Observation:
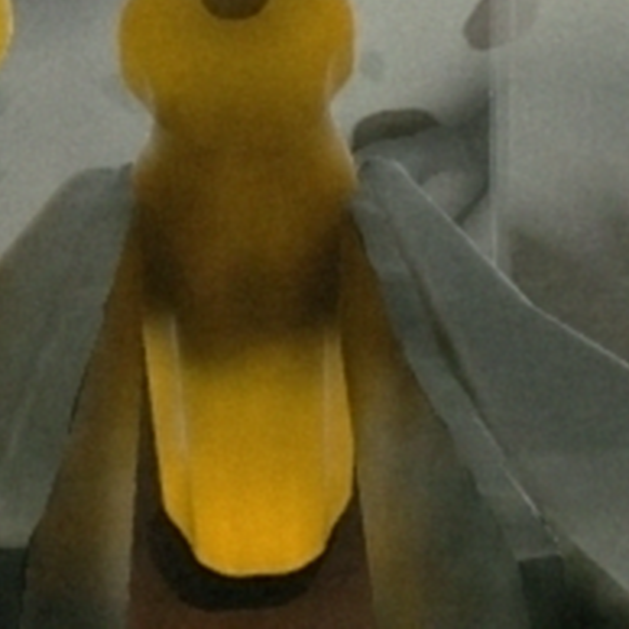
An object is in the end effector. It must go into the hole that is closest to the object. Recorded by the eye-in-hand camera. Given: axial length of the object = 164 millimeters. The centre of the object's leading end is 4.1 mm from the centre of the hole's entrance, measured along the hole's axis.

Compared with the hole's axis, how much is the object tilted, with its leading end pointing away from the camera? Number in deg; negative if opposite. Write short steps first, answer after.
Leading end at (258, 499)
50 mm back along its center line: (242, 161)
If it were straight, that would be at (235, 77)
The difference has a component of 74.2 px towards the camera
At about 7.65 px/mm, that's 74.2 / 7.65 = 9.7 mm
Its back end leans asin(9.7 / 50) = 11° that way, so its leading end points away from the camera
=> +11
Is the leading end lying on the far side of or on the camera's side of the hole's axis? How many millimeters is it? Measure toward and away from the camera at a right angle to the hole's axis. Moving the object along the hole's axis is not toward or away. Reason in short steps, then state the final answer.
Leading end at (258, 499), hole at (241, 531)
Gap along the axis ≈ 4.1 mm
Pushed straight in, it lands at (259, 528)
Its miss has a component of 1.3 px away from the camera
Scale that way ≈ 8.42 px/mm
Offset = 1.3 / 8.42 = 0.2 mm
=> 0.2 mm to the far side
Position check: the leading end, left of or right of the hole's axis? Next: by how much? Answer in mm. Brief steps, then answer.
Leading end at (258, 499), hole at (241, 531)
Gap along the axis ≈ 4.1 mm
Pushed straight in, it lands at (259, 528)
Its miss has a component of 18.4 px right
Scale that way ≈ 10.29 px/mm
Offset = 18.4 / 10.29 = 1.8 mm
=> 1.8 mm right
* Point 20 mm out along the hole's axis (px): (232, 381)
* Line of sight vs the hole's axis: 40 degrees
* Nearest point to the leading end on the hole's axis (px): (239, 502)
